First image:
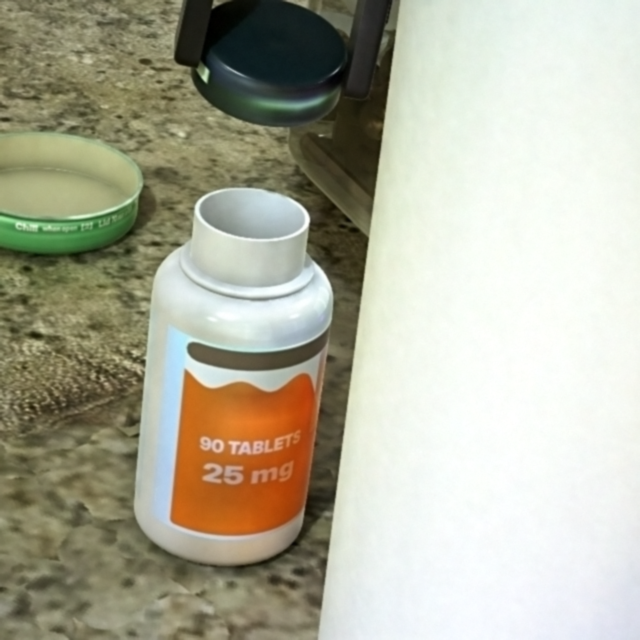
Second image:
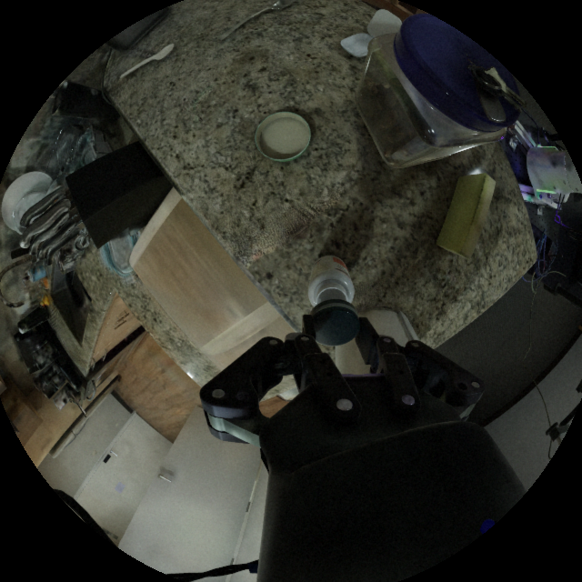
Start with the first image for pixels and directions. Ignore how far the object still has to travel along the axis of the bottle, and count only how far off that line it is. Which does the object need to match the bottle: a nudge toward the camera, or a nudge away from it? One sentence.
It needs a nudge toward the camera.

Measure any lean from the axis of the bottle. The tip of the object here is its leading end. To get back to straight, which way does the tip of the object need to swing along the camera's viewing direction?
Toward the camera

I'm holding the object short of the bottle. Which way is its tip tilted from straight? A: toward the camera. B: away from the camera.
B

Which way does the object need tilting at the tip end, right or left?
Right
